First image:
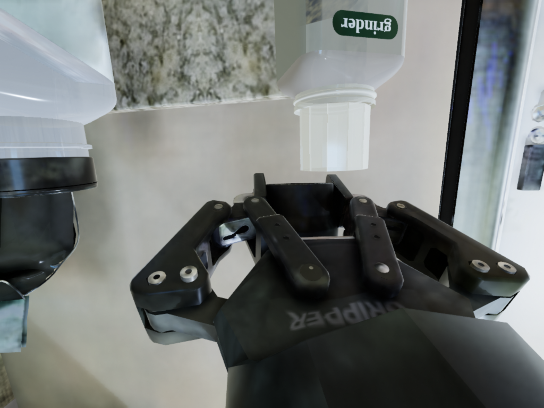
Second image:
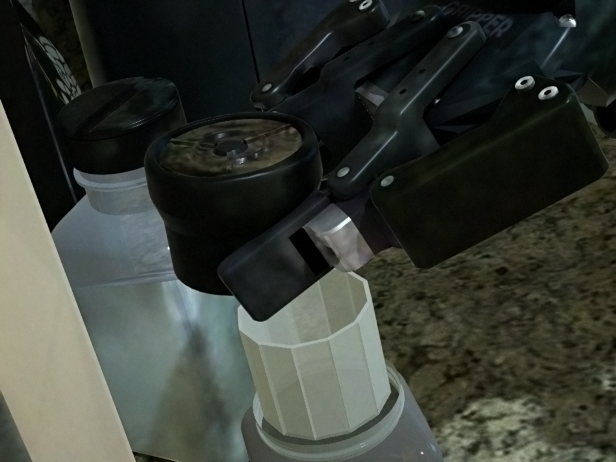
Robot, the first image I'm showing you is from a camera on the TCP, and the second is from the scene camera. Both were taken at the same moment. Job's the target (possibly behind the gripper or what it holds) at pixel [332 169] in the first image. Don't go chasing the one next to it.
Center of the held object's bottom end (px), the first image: (296, 183)
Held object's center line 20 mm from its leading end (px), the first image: (297, 213)
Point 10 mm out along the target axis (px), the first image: (332, 184)
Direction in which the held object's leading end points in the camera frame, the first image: [-0.03, -0.99, -0.10]
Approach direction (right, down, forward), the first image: [-0.03, -0.98, -0.20]
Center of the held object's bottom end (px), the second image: (248, 257)
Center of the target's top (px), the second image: (303, 304)
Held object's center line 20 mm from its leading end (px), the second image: (239, 199)
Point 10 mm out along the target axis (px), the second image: (296, 277)
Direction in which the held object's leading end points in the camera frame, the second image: [0.11, 0.88, 0.47]
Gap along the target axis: 9.1 mm
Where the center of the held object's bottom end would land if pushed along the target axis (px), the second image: (255, 281)
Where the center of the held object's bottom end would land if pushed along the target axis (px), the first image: (296, 169)
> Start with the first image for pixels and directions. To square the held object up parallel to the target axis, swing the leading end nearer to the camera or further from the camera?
Nearer
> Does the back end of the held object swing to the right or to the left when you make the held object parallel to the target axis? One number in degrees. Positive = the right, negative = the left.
-0.6
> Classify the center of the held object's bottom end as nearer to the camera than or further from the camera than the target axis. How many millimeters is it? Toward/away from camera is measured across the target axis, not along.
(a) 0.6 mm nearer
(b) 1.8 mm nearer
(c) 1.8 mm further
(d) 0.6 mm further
c
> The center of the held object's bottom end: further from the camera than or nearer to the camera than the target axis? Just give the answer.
Further
